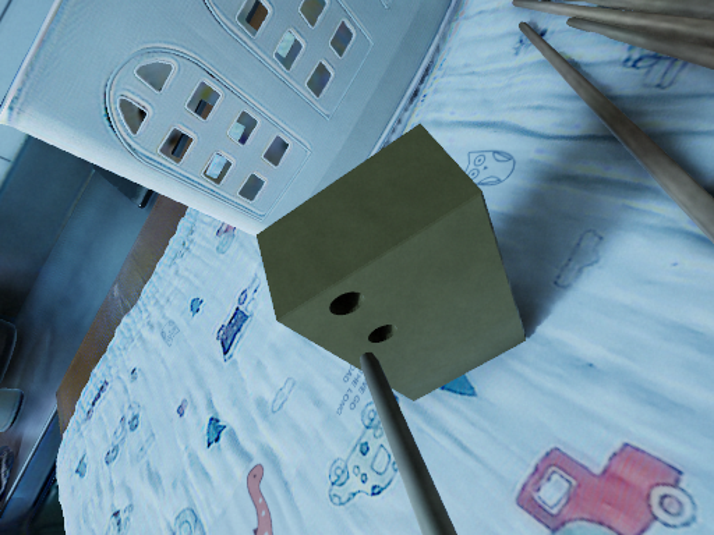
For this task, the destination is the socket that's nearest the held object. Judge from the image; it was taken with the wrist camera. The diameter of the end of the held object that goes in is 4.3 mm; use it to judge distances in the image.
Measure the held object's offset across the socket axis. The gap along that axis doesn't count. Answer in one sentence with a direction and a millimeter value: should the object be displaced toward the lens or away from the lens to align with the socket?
It should be displaced 0.8 mm toward the lens.
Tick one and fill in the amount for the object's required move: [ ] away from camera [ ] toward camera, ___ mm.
Toward camera, 0.8 mm
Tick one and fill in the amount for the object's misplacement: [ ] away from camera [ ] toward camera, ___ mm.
Away from camera, 0.8 mm
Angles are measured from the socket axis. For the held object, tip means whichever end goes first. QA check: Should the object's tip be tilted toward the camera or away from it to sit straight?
The tip should be tilted 2.9° toward the camera.
